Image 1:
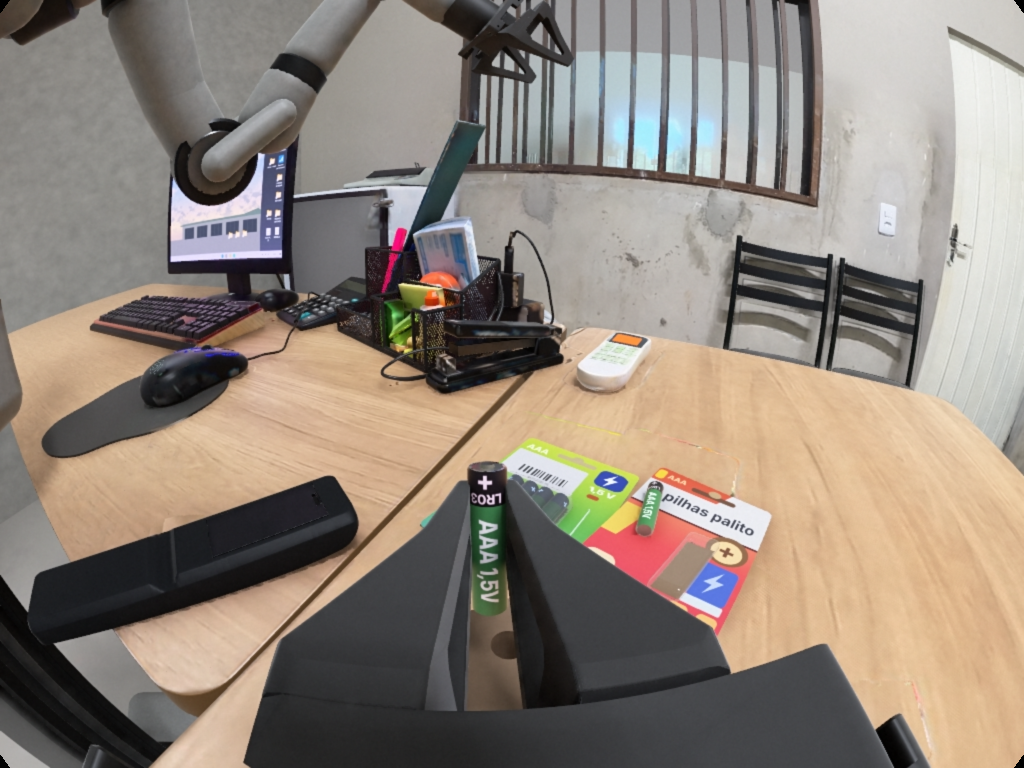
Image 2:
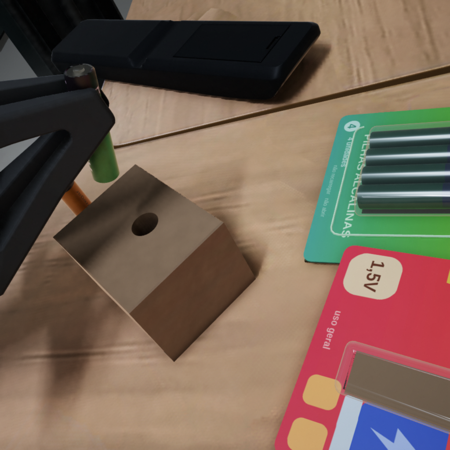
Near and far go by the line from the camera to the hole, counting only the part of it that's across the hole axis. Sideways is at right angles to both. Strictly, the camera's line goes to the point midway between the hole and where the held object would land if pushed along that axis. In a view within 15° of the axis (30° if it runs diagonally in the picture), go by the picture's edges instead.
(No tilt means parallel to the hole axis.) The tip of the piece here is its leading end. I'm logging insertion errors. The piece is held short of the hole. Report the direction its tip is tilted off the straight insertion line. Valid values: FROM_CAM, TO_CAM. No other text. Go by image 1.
TO_CAM
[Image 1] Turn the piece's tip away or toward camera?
away
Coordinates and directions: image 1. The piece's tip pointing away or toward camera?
toward
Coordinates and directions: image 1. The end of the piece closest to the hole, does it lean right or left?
It leans right.
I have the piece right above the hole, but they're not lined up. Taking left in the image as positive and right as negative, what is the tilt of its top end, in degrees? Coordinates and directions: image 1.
2°
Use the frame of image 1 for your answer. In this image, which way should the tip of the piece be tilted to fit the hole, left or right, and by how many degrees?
Left, 2 degrees
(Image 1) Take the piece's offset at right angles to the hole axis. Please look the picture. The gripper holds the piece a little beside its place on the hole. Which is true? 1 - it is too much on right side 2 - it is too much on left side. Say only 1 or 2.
2
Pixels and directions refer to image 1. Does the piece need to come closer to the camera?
No.
